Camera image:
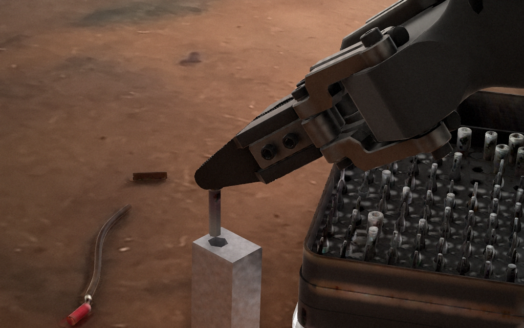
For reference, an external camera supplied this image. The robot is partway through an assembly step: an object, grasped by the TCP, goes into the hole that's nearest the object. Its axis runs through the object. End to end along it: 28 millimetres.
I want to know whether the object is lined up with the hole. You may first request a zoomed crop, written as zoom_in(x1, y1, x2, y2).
zoom_in(170, 170, 270, 270)
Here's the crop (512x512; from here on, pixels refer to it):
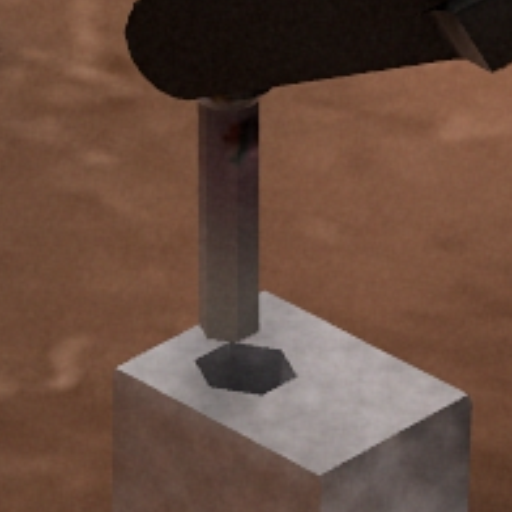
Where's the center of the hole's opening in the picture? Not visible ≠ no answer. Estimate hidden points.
[245, 368]
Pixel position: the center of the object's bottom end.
[229, 327]
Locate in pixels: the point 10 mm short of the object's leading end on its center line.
[228, 207]
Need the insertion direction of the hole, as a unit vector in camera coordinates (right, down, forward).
[-0.03, 0.88, 0.47]
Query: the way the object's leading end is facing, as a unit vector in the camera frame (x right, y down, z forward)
[-0.01, 0.90, 0.44]
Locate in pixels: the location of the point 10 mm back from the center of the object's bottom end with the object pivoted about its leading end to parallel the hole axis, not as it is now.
[231, 209]
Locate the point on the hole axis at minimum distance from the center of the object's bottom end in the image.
[246, 339]
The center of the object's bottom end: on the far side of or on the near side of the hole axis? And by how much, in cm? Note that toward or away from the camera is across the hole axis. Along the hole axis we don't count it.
Far side, 0.16 cm
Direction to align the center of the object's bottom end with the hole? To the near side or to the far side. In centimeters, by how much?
Near side, 0.16 cm
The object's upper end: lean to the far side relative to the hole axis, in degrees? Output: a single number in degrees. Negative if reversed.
2
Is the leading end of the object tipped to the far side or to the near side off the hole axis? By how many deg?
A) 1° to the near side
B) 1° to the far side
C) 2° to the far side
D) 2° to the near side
D
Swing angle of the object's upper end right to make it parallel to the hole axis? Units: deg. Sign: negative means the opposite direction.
1
